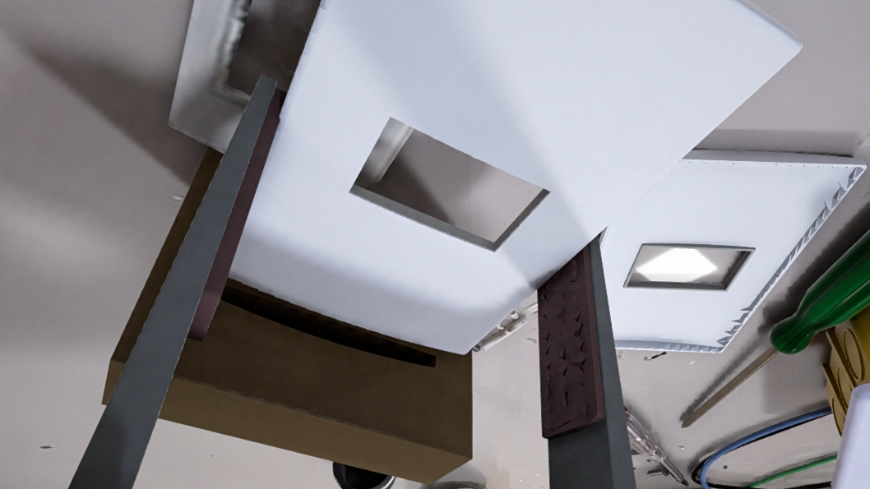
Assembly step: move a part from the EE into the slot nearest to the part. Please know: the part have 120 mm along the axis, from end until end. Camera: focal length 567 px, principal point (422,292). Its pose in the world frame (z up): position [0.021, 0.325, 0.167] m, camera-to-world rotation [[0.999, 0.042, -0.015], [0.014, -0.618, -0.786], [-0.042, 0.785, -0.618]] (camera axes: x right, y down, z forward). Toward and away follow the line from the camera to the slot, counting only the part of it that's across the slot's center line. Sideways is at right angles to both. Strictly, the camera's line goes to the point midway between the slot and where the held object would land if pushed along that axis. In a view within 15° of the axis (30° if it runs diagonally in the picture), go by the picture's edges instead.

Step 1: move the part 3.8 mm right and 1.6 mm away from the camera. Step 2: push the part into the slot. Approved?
No. That move goes the wrong way. Move the part 3.8 mm left and 1.6 mm away from the camera. Then push it straight in.

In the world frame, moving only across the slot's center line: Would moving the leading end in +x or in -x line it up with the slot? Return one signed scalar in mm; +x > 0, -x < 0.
-2.5

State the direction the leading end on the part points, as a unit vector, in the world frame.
[-0.45, -0.90, 0.01]

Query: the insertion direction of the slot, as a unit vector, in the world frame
[-0.46, -0.89, 0.00]

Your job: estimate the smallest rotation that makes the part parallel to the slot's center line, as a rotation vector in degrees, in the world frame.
[0, 0, -1]
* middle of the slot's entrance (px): (327,329)
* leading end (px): (352,317)
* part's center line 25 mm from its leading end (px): (386,270)
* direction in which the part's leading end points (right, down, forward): [-0.46, 0.54, 0.71]
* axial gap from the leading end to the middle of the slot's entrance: 14.9 mm
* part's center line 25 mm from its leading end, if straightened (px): (387,271)
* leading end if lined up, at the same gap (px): (344,306)
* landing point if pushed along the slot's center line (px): (334,339)
